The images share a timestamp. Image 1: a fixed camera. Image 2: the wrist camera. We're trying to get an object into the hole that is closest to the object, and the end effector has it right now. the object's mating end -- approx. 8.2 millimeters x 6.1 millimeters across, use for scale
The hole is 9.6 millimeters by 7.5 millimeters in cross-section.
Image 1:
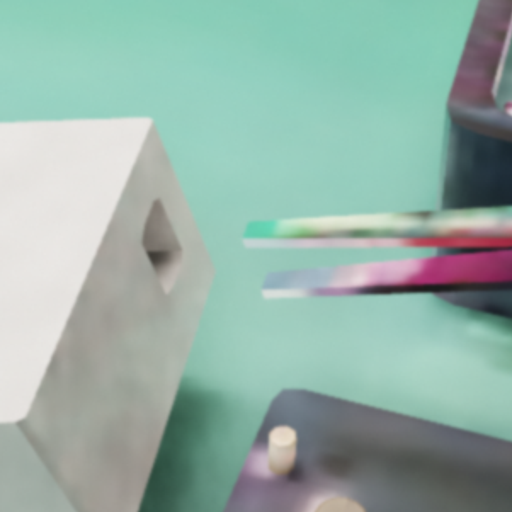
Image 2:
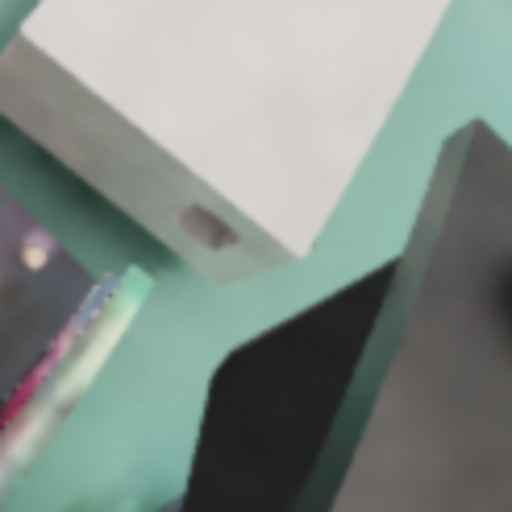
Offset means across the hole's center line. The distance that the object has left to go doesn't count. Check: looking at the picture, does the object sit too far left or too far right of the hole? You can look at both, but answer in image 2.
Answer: Too far left

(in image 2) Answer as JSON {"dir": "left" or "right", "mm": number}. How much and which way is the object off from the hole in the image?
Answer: {"dir": "left", "mm": 4}

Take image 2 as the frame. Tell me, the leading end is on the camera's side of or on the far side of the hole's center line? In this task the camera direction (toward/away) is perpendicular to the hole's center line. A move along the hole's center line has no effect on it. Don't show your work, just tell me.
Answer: camera's side

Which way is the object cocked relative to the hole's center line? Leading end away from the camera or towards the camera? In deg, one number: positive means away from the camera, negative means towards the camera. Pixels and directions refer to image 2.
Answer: 1

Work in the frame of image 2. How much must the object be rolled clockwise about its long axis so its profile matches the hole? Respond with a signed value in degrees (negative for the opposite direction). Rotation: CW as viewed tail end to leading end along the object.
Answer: -6

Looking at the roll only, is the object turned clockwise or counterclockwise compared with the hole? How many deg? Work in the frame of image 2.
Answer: clockwise, 6 degrees

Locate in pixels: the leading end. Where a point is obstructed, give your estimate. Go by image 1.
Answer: (255, 260)

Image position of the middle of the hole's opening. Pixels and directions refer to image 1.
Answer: (162, 246)

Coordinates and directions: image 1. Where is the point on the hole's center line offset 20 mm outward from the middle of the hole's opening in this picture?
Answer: (337, 240)

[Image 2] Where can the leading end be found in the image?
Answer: (130, 276)

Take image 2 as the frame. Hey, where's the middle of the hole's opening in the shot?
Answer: (206, 228)

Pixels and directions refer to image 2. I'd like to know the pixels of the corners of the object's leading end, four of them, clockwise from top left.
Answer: (106, 271), (135, 264), (155, 281), (125, 287)

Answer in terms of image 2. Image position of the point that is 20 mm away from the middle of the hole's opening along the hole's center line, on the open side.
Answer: (120, 353)

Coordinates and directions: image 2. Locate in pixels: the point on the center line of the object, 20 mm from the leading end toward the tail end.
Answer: (37, 408)

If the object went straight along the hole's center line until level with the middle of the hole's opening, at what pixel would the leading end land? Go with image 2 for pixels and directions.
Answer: (182, 201)

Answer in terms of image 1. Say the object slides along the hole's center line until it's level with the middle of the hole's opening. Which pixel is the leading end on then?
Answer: (145, 264)

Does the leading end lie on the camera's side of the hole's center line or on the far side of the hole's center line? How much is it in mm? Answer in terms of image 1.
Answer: camera's side, 5 mm

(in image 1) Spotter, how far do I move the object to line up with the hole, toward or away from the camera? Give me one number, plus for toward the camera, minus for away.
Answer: -5 mm
